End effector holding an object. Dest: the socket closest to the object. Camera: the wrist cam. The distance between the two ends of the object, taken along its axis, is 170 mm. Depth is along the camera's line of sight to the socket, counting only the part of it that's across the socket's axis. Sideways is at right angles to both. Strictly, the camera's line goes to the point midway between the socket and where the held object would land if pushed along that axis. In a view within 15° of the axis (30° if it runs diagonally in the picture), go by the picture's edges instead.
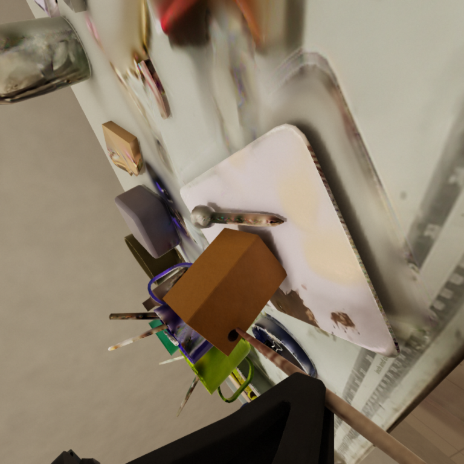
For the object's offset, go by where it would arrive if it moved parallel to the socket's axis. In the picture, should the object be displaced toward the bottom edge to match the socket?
Yes
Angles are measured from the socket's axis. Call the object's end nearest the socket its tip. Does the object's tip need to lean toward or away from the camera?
It needs to lean toward the camera.
